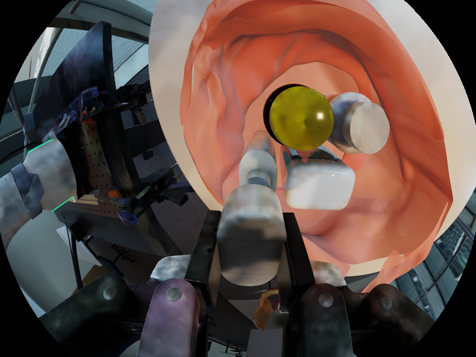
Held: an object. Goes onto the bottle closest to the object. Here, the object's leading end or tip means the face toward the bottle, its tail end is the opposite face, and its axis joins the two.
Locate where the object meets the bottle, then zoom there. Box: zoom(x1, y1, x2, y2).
zoom(180, 150, 330, 300)
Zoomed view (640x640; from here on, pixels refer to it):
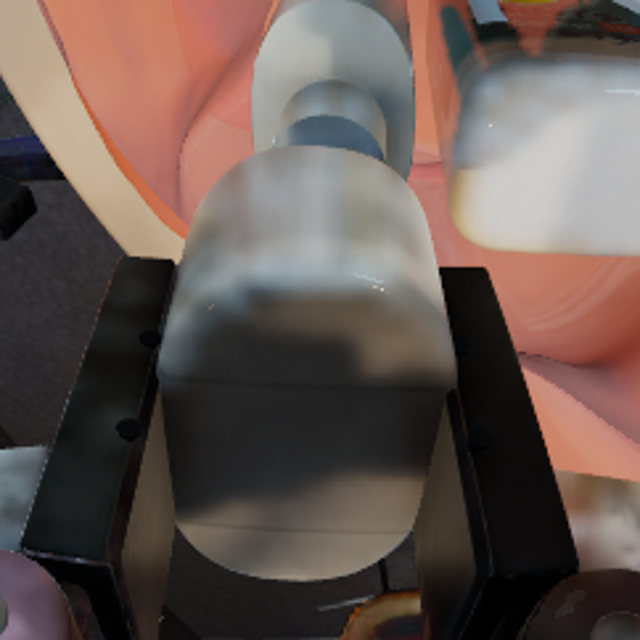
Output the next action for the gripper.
Swing the object's tail end 5.0° to the left, pivoting on its leading end. Then push it straight on.
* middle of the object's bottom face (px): (303, 325)
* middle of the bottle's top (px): (326, 168)
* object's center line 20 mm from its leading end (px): (300, 460)
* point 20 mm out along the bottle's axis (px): (315, 242)
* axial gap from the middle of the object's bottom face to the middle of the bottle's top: 34 mm
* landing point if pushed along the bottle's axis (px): (326, 178)
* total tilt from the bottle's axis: 5.4°
